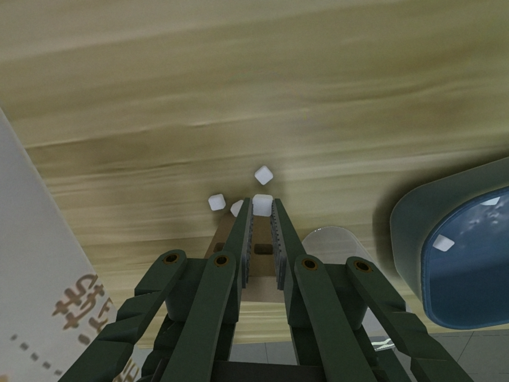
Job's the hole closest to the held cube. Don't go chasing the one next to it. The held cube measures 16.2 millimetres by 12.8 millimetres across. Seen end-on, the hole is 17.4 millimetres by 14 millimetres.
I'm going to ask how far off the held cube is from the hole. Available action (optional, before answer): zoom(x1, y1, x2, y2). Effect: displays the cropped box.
zoom(210, 180, 310, 280)
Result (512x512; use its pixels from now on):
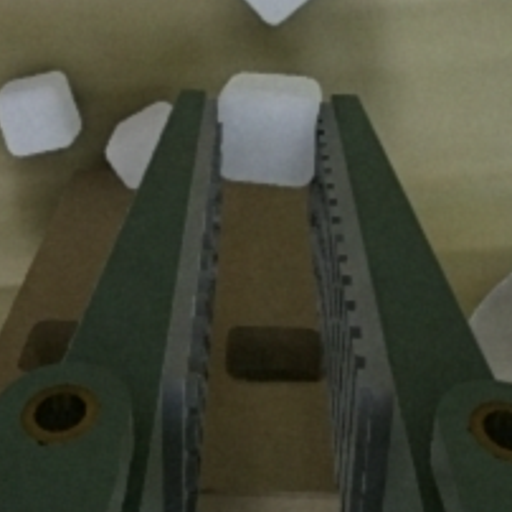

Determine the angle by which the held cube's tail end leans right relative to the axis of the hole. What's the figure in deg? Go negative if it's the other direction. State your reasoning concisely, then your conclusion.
Leading end at (268, 172)
10 mm back along its center line: (269, 117)
If it were straight, that would be at (269, 119)
The difference has a component of 0.2 px right
At about 5.98 px/mm, that's 0.2 / 5.98 = 0.0 mm
Its tail end leans asin(0.0 / 10) = 0° that way
So: 0

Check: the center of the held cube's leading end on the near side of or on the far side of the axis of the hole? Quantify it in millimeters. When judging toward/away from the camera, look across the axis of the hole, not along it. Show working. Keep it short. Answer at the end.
Leading end at (268, 172), hole at (274, 352)
Gap along the axis ≈ 31.7 mm
Pushed straight in, it lands at (263, 326)
Its miss has a component of 25.9 px to the far side
Scale that way ≈ 3.73 px/mm
Offset = 25.9 / 3.73 = 6.9 mm
So: 6.9 mm to the far side

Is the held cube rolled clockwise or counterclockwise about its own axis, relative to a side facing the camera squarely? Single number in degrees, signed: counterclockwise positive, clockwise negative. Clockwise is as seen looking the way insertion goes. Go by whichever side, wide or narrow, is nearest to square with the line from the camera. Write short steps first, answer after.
Across its leading end, its midline runs from (223, 168) to (314, 177)
Square to the camera, that would run from (222, 170) to (314, 174)
So it's rolled about 8° clockwise
So: -8

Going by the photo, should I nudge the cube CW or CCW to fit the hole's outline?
Nudge it 9° CCW.

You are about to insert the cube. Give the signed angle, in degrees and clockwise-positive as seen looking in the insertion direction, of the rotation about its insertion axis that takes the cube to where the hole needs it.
-9°

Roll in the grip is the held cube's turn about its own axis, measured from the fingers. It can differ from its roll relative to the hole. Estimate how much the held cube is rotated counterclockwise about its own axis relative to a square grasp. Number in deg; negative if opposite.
-9

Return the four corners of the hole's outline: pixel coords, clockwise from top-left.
(227, 325), (321, 328), (327, 383), (223, 380)

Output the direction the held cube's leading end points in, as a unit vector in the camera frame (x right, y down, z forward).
[-0.02, 0.96, 0.28]

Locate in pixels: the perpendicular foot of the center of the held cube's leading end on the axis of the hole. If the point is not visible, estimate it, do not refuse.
(280, 193)
